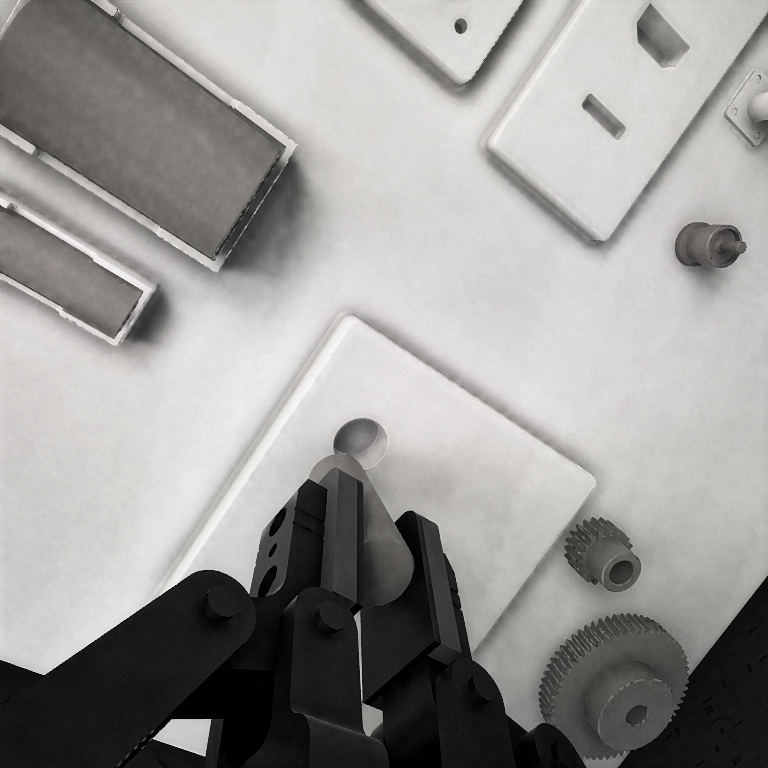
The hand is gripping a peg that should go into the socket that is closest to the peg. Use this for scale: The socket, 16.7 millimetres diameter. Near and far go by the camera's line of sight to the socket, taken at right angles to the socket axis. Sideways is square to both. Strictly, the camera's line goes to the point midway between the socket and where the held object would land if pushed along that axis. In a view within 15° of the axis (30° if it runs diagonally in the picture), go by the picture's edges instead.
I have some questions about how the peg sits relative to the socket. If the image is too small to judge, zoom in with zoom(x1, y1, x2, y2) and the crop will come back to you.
zoom(180, 400, 420, 640)
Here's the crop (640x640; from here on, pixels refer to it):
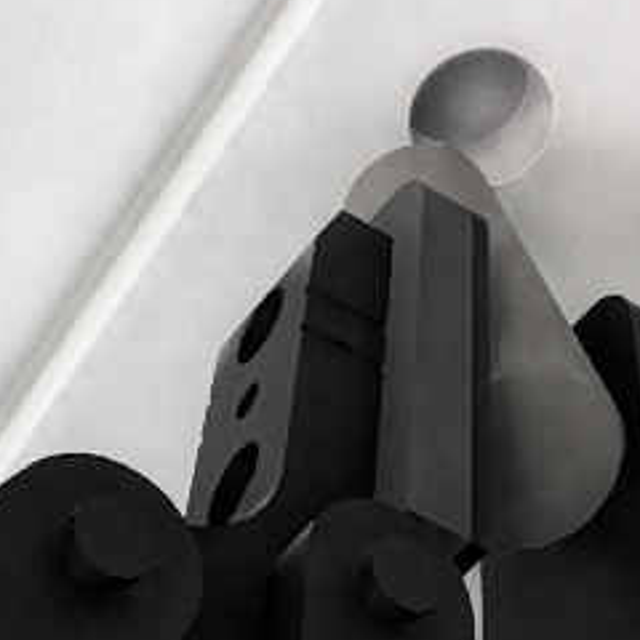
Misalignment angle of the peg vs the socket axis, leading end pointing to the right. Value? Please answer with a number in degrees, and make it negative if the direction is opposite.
-1
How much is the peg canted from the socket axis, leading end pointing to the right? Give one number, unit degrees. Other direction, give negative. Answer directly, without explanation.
-1
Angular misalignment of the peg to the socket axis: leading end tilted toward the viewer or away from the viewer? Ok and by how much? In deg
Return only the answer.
1° away
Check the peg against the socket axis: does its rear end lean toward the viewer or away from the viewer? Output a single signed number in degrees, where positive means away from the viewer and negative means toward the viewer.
-1
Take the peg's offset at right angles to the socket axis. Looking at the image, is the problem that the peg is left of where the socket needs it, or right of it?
It's left of it.
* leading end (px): (418, 215)
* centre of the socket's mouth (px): (482, 119)
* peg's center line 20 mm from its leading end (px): (454, 297)
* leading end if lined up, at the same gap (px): (514, 176)
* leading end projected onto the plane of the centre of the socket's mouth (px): (394, 154)
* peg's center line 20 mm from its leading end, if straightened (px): (452, 303)
